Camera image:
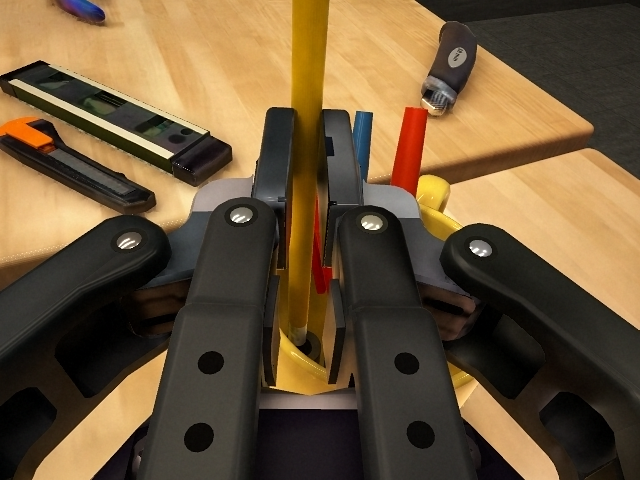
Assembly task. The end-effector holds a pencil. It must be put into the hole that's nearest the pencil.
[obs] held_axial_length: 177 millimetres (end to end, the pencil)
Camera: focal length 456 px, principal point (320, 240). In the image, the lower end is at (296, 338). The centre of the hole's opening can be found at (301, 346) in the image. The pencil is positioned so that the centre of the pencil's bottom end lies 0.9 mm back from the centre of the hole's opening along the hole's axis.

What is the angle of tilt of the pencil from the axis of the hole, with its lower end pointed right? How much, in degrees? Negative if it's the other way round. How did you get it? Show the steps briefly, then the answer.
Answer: Lower end at (296, 338)
50 mm back along its center line: (300, 261)
If it were straight, that would be at (301, 260)
The difference has a component of 1.5 px left
At about 2.92 px/mm, that's 1.5 / 2.92 = 0.5 mm
Its top leans asin(0.5 / 50) = 1° that way, so its lower end points right
Answer: 1
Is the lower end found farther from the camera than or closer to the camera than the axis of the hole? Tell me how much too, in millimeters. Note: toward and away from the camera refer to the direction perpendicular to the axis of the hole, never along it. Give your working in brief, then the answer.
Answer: Lower end at (296, 338), hole at (301, 346)
Gap along the axis ≈ 0.9 mm
Pushed straight in, it lands at (296, 339)
Its miss has a component of 6.4 px farther from the camera
Scale that way ≈ 2.09 px/mm
Offset = 6.4 / 2.09 = 3.1 mm
Answer: Farther, 3.1 mm
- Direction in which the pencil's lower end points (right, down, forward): [-0.06, 0.68, 0.73]
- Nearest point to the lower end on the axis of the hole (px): (301, 345)
